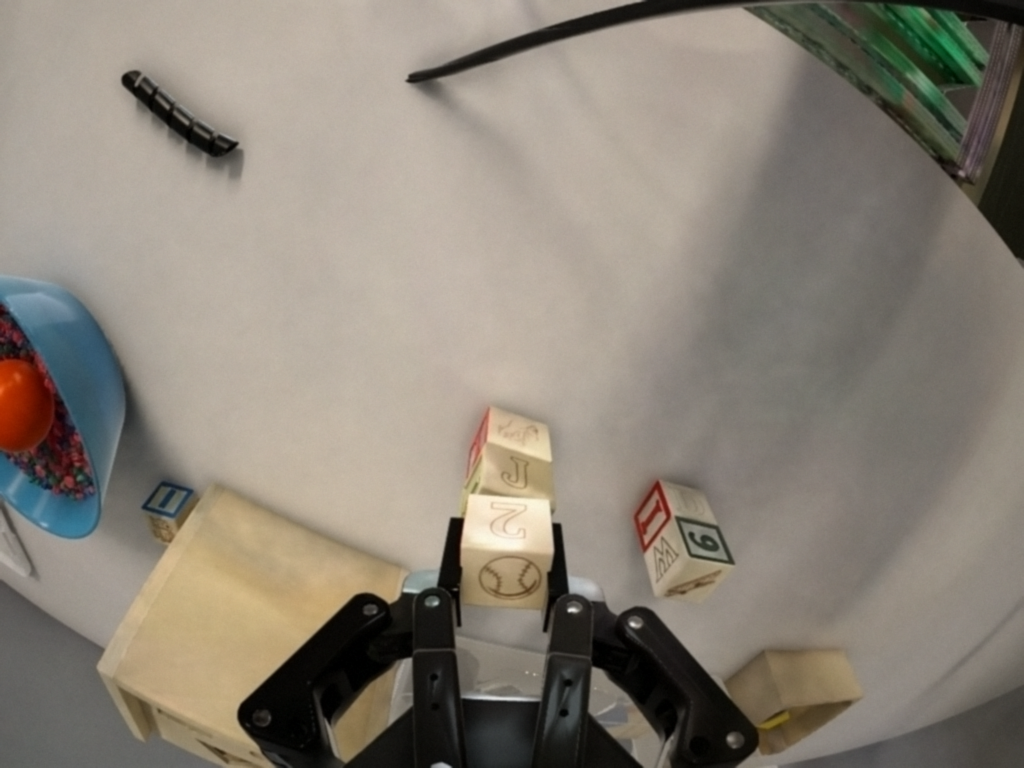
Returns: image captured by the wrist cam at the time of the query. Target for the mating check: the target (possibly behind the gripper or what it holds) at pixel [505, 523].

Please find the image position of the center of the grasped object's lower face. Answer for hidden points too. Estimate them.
[506, 526]

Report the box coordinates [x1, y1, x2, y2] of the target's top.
[455, 485, 557, 556]

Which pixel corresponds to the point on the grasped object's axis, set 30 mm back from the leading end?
[504, 580]

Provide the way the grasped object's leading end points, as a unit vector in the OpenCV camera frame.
[0.01, -0.37, 0.93]

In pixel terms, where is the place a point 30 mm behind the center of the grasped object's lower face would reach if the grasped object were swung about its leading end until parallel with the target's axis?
[505, 586]

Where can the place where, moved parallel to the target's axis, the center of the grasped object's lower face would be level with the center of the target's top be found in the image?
[506, 519]

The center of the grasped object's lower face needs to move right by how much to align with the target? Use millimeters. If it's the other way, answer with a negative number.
-0.4

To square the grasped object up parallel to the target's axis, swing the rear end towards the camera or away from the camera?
away

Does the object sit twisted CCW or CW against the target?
It sits twisted 18.3° CCW.

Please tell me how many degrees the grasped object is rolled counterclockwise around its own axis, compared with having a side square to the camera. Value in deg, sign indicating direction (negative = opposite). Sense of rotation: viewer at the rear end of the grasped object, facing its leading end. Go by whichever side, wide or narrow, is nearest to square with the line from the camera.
-2.7

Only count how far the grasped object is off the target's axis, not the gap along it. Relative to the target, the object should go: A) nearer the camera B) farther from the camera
B
